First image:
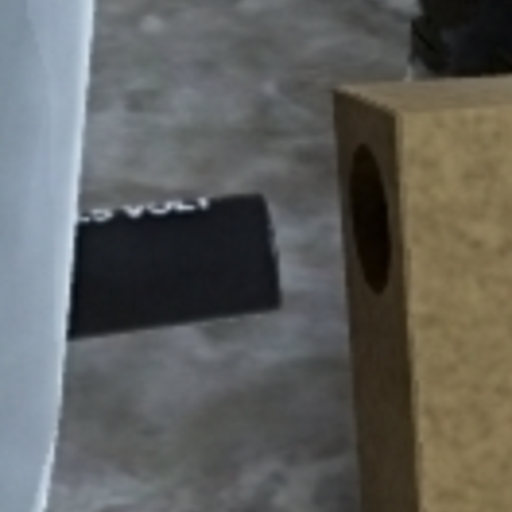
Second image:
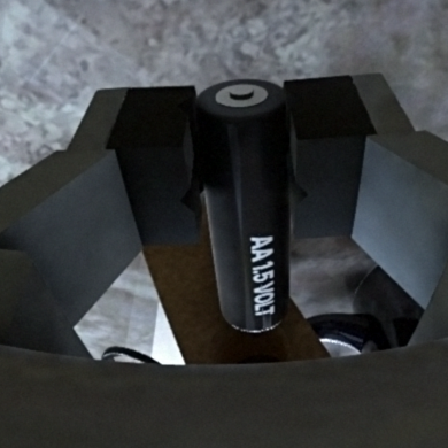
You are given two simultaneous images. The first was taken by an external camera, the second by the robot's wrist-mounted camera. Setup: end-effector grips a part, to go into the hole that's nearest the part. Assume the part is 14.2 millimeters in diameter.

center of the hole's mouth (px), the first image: x=369, y=219
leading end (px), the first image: x=275, y=251
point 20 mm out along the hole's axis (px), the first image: x=187, y=236
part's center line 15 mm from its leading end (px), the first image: x=136, y=269
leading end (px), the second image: x=255, y=306
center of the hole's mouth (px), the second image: x=248, y=348
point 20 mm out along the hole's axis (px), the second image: x=235, y=303
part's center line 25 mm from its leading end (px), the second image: x=249, y=221
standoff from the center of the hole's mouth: 9.9 mm
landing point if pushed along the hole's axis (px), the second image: x=260, y=328
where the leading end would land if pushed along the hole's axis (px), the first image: x=361, y=242
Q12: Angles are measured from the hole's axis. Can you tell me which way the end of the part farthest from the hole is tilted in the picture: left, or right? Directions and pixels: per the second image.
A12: Right
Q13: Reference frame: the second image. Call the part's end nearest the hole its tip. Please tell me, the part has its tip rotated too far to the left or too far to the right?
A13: Too far to the left.
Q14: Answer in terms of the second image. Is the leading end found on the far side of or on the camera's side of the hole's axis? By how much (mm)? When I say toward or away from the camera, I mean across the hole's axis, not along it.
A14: 4.5 mm to the far side
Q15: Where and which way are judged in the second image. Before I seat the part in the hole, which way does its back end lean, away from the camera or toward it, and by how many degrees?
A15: Away from the camera, by 4 degrees.
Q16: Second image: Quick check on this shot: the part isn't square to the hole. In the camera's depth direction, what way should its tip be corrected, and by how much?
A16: Away from the camera, 4°
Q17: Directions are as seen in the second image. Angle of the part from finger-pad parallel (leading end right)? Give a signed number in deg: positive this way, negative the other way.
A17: 0
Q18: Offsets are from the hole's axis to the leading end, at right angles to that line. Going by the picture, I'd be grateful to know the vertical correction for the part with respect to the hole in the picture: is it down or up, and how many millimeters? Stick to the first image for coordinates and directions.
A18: Up, 2.6 mm
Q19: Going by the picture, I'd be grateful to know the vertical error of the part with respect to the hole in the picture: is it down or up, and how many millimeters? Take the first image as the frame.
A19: Down, 2.6 mm
